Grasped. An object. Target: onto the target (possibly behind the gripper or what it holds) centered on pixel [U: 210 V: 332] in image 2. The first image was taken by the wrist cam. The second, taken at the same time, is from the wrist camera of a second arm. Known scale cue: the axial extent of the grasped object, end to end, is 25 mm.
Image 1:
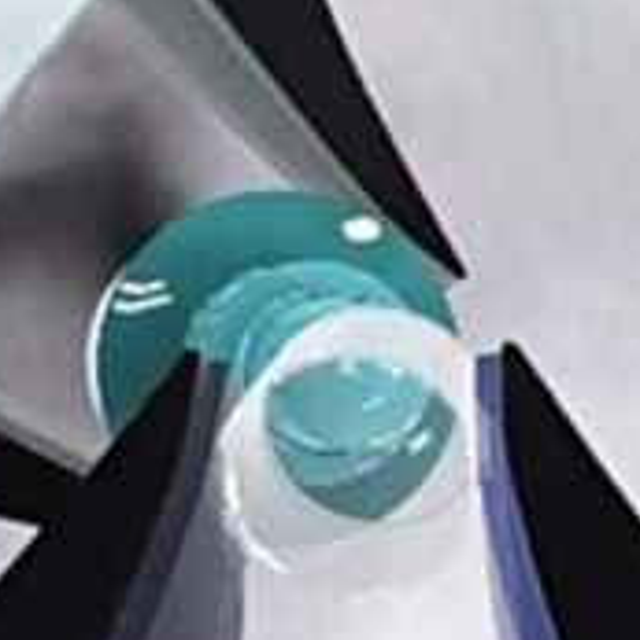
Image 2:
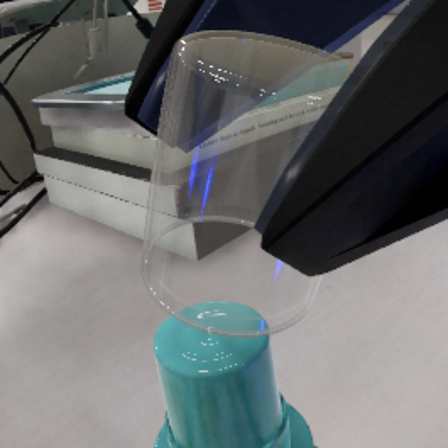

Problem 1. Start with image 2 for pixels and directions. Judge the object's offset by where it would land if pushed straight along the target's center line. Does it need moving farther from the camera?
No.

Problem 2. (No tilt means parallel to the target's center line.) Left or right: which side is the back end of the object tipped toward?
Right

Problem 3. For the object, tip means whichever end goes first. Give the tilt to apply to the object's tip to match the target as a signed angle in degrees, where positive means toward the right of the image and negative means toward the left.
+14°

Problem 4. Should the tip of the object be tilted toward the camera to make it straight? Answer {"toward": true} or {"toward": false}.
{"toward": true}

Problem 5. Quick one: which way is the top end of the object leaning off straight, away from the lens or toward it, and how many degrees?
Toward the lens, 11°

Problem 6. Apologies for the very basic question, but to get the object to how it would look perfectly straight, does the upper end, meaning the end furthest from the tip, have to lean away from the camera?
Yes

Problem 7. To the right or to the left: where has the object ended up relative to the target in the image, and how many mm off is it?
To the right, 3 mm

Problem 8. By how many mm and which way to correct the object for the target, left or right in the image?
3 mm left

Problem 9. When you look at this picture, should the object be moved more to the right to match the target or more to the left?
left
